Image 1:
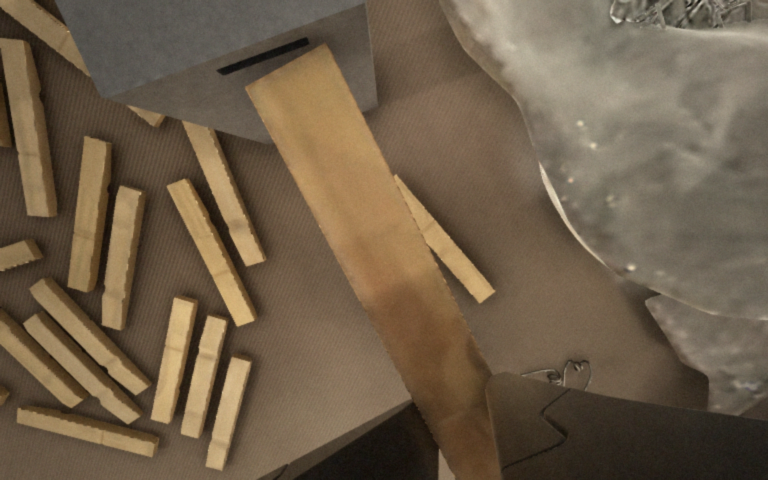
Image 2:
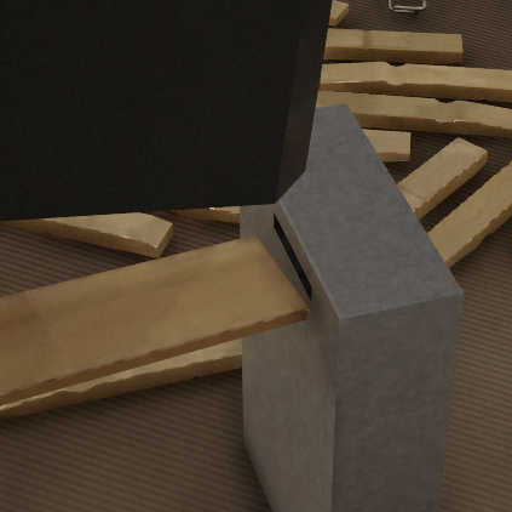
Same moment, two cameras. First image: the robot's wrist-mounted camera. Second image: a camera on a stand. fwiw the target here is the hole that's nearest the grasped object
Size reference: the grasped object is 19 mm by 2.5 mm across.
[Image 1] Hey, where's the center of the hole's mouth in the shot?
[263, 56]
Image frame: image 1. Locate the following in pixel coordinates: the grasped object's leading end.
[287, 67]
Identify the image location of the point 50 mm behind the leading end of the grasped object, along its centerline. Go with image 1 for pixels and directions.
[396, 278]
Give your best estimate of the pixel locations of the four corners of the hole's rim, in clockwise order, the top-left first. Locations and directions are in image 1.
[214, 70], [306, 36], [310, 43], [223, 75]
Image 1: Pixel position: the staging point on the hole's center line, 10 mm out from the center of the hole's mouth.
[281, 107]
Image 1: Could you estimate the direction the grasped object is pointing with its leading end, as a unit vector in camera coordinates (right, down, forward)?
[-0.46, -0.88, -0.11]
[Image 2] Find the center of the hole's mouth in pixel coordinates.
[292, 256]
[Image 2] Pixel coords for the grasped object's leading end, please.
[280, 276]
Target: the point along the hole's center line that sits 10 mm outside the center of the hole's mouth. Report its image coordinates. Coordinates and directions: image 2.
[231, 267]
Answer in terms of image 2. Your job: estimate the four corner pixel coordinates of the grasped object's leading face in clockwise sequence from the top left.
[254, 234], [309, 308], [307, 320], [253, 245]
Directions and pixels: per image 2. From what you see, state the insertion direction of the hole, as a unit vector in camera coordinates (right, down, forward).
[0.92, -0.19, 0.35]
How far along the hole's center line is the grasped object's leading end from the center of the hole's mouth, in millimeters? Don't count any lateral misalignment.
3 mm
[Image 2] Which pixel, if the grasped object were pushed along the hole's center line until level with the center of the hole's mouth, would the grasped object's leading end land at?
[299, 272]
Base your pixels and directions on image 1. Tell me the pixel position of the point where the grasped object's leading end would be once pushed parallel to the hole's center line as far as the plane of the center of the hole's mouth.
[281, 51]
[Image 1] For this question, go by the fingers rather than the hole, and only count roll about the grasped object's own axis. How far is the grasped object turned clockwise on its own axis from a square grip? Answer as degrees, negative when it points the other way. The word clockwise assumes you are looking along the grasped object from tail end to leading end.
13
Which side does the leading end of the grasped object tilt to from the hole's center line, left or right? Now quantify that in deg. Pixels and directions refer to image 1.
left, 8°
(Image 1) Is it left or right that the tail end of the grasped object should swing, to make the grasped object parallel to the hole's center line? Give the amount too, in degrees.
left, 8°
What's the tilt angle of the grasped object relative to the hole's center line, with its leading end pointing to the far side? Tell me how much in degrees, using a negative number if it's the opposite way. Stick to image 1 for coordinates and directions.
6
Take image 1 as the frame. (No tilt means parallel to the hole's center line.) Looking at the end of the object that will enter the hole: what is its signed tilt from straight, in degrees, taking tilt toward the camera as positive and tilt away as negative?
-6°
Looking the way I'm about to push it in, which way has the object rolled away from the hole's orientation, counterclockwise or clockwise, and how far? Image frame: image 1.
Clockwise, 3°.
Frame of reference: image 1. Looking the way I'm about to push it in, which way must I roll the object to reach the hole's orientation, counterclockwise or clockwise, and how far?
Counterclockwise, 3°.
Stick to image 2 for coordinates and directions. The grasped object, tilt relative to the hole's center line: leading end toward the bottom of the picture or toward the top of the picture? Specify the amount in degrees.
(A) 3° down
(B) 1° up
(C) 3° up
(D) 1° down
C
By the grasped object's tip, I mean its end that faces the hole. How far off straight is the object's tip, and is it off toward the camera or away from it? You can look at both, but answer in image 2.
10°, away from the camera
